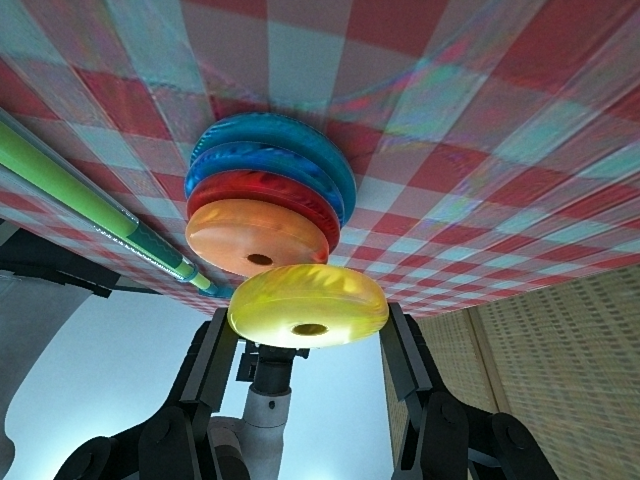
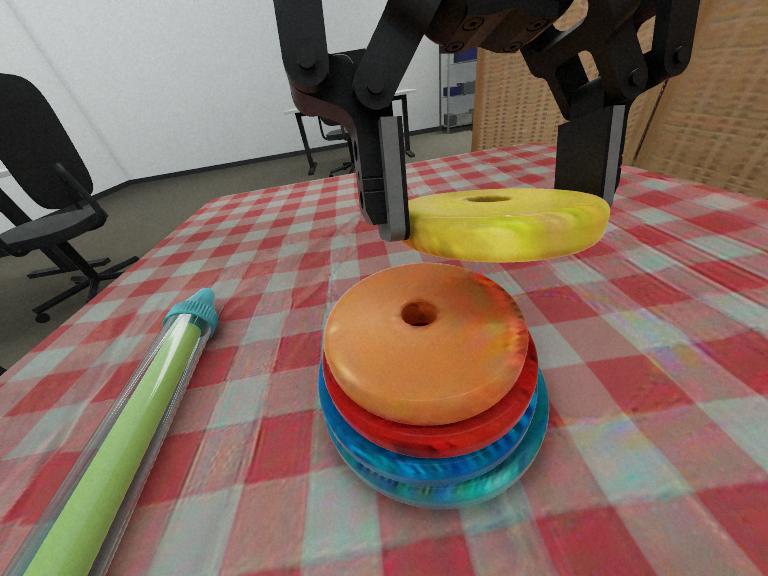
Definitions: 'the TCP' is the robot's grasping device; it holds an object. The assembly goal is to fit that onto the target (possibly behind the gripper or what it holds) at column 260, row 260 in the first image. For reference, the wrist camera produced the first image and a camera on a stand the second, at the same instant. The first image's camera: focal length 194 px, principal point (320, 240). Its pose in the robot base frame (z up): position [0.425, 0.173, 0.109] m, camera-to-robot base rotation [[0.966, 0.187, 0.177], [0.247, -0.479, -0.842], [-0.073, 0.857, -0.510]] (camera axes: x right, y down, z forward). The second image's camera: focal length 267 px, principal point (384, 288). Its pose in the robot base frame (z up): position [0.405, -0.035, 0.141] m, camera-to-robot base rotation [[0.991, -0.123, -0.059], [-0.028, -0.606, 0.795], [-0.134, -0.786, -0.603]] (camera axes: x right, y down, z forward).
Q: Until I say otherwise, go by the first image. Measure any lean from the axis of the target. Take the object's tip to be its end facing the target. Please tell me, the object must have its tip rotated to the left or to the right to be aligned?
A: To the right.
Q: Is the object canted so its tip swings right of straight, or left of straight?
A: Left
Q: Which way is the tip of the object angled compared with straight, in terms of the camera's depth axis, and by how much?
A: Away from the camera, 12°
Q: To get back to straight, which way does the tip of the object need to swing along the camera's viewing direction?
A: Toward the camera
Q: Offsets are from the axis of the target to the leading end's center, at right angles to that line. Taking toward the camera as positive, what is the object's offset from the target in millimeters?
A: 15.1 mm
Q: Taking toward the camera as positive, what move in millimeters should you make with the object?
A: -15.1 mm
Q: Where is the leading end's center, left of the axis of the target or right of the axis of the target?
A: right
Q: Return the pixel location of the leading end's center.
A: (309, 302)
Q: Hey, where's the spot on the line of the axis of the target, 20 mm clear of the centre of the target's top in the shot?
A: (252, 291)
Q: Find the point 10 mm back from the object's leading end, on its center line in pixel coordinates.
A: (309, 321)
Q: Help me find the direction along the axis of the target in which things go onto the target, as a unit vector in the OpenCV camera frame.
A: [0.07, -0.86, 0.51]
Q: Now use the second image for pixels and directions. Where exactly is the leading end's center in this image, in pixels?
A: (486, 234)
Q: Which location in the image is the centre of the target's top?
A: (419, 312)
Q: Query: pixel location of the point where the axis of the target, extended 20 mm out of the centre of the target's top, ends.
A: (416, 275)
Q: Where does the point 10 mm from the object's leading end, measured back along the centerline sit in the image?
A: (488, 209)
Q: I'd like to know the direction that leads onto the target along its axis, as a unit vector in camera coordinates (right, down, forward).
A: [0.13, 0.79, 0.60]
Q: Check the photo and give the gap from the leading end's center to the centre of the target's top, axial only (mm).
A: 25.5
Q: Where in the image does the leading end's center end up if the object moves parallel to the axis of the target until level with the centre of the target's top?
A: (481, 282)
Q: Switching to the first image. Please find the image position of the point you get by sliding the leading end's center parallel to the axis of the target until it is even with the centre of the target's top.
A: (314, 259)
